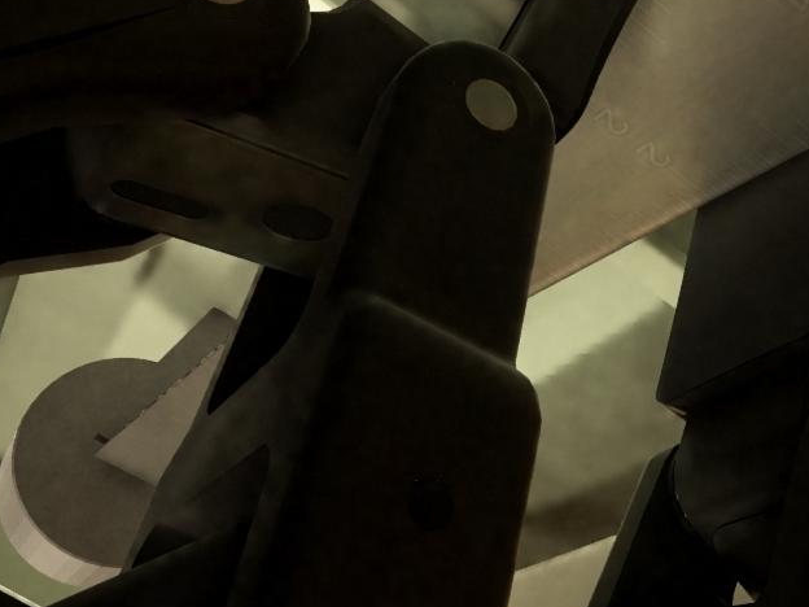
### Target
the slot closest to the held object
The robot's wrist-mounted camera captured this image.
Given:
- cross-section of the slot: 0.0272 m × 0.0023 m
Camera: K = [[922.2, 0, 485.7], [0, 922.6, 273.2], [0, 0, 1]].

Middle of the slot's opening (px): (131, 457)
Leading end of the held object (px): (130, 471)
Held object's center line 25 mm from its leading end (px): (148, 459)
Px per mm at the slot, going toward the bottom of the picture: 2.9
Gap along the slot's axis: 5 mm
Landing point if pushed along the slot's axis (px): (126, 476)

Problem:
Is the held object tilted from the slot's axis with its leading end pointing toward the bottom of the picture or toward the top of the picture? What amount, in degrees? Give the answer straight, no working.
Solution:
Up, 7°

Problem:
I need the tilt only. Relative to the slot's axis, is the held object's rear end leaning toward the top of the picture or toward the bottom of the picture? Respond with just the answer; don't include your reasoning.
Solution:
Down

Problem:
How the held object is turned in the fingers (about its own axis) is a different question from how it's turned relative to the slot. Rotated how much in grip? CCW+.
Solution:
+4°

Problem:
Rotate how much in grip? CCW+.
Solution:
-4°

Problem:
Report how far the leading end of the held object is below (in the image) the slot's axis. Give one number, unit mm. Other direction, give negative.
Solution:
7

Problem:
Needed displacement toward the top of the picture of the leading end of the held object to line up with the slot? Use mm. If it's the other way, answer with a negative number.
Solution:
7

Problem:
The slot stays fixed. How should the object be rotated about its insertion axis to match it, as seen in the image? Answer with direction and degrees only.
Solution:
clockwise 6 degrees
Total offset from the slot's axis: 7 mm
